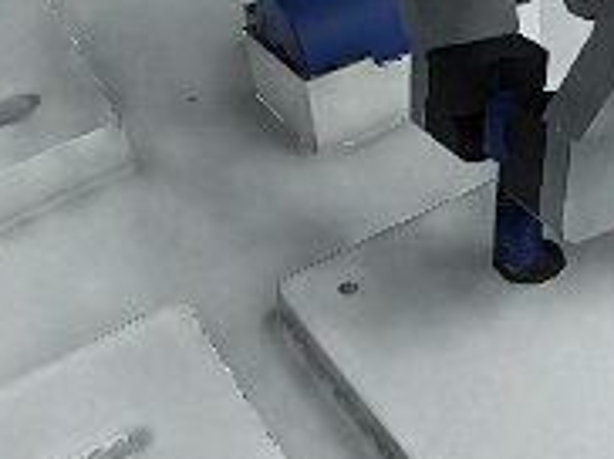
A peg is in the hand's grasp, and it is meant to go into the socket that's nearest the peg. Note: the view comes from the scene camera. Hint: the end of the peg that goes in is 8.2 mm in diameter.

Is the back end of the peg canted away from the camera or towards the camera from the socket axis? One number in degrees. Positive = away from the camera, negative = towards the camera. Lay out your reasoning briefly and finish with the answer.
Lower end at (516, 253)
10 mm back along its center line: (520, 205)
If it were straight, that would be at (514, 207)
The difference has a component of 2.8 px away from the camera
At about 3.67 px/mm, that's 2.8 / 3.67 = 0.8 mm
Its back end leans asin(0.8 / 10) = 5° that way, so its lower end points towards the camera
So: 5
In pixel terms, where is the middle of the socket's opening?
(529, 259)
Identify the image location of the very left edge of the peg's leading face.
(492, 252)
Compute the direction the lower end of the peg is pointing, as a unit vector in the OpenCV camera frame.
[-0.05, 0.81, 0.58]
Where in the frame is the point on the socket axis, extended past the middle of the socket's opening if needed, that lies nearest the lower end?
(528, 249)
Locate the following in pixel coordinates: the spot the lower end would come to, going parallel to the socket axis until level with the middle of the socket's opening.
(516, 263)
